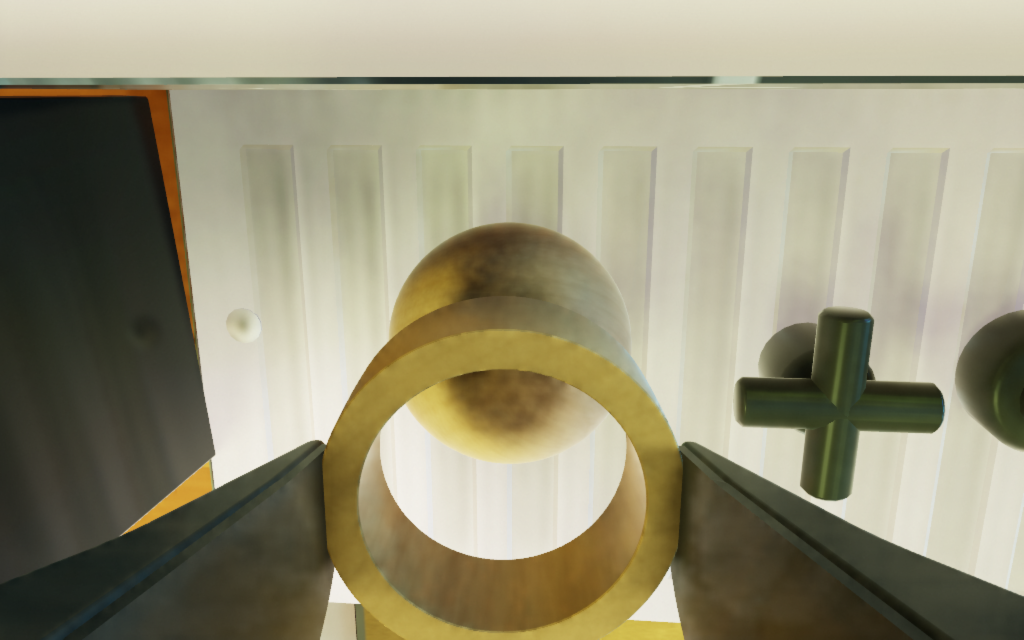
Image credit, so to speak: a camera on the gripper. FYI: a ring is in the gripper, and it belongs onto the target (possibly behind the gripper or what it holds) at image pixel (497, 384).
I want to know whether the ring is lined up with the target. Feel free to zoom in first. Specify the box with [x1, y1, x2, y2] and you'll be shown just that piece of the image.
[290, 170, 750, 630]
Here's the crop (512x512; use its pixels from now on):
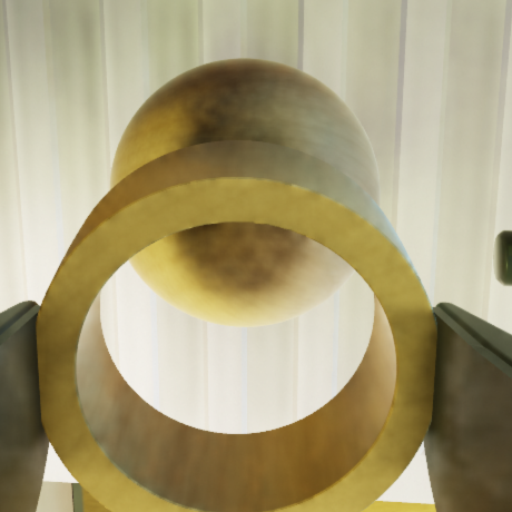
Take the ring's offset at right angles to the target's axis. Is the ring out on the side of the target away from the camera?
Yes
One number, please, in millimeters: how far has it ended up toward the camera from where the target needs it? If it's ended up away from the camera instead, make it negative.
-3 mm
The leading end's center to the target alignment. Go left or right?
Left
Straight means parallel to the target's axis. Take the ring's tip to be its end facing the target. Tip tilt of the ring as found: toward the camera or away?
As found, the tip is tilted 2° away from the camera.
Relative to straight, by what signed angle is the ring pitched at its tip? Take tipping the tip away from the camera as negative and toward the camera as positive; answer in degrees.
-2°
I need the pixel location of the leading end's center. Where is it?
(237, 311)
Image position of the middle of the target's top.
(230, 238)
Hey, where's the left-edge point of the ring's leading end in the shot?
(63, 271)
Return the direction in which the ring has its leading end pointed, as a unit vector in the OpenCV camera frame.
[-0.01, -0.25, 0.97]
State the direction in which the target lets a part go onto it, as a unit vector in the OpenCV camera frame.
[0.09, -0.27, 0.96]
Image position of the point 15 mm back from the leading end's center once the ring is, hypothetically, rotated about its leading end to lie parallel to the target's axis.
(222, 375)
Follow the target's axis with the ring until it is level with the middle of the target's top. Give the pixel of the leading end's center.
(247, 265)
